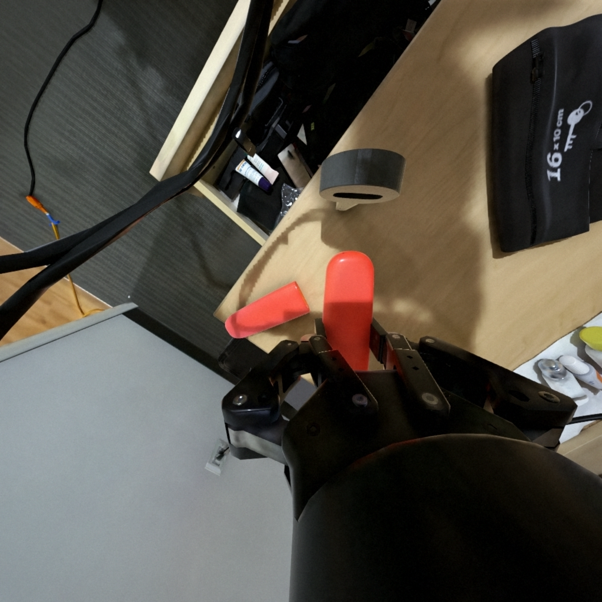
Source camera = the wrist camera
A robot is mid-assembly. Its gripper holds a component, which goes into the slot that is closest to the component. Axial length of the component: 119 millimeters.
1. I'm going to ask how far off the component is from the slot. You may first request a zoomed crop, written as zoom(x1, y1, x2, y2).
zoom(240, 160, 480, 400)
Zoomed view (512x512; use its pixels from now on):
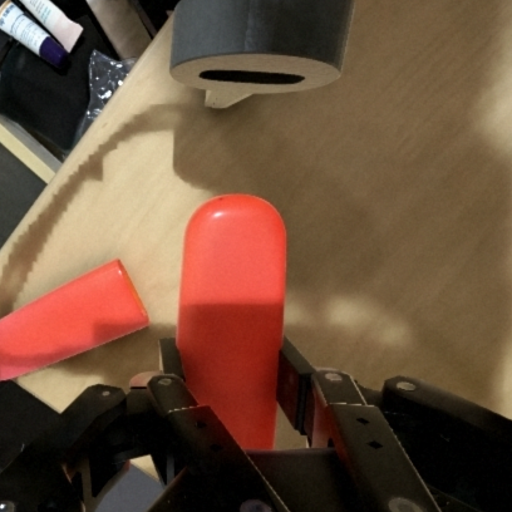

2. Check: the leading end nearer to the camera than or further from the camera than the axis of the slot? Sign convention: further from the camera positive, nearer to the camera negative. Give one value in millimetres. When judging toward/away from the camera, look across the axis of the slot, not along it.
-12

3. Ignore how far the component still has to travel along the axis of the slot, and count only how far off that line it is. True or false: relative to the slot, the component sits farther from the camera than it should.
False

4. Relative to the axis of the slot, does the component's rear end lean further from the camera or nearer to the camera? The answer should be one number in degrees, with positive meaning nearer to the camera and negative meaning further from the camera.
0

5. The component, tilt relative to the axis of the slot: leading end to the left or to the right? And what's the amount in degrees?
left, 5°

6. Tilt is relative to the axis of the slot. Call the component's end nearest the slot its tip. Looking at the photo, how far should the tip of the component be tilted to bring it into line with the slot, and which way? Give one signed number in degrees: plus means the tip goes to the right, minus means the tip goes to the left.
5°

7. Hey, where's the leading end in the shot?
[235, 194]

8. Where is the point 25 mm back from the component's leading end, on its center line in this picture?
[231, 264]

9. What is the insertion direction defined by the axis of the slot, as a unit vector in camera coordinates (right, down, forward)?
[0.06, -0.95, -0.31]

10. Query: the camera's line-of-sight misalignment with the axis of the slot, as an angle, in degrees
78°

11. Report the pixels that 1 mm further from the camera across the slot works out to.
0.7

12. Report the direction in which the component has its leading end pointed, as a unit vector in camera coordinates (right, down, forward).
[-0.01, -0.96, -0.29]

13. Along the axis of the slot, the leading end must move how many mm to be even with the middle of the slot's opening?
39 mm

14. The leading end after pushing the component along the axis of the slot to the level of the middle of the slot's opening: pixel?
[253, 68]
